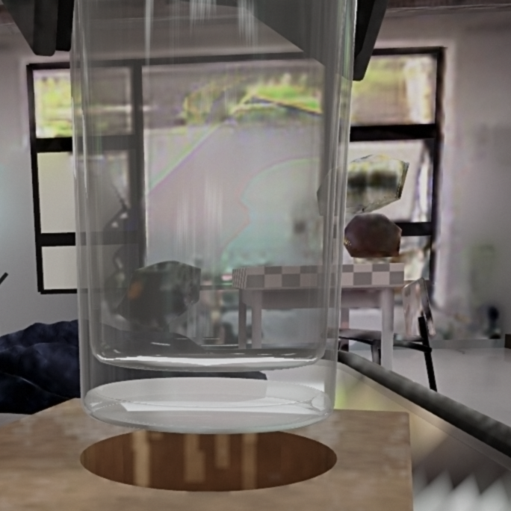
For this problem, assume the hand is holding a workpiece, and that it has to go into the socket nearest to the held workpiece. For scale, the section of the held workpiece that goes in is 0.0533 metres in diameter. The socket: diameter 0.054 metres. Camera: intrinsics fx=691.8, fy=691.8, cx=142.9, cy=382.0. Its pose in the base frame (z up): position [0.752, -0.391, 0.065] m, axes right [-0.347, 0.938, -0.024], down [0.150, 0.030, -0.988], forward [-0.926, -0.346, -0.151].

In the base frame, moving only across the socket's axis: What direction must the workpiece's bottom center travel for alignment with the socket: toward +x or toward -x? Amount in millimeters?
-x, 0.1 mm

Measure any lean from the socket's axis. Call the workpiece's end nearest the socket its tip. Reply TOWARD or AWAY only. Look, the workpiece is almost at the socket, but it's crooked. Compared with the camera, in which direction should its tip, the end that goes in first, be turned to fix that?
AWAY

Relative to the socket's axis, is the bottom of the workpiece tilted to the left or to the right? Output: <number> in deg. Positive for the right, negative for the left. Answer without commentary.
-1

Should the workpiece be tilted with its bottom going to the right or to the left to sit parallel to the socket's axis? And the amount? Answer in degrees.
Right, 1°

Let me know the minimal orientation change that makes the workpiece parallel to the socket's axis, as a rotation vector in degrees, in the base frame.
[1, 2, 0]

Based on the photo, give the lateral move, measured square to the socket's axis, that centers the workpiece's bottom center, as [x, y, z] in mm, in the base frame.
[-0.1, 0.0, 0.0]
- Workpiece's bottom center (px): (205, 412)
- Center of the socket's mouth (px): (206, 452)
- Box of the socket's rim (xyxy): [79, 425, 336, 491]
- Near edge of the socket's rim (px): (206, 491)
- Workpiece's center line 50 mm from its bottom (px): (208, 170)
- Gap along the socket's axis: 8.8 mm
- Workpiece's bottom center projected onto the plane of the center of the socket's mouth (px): (206, 453)
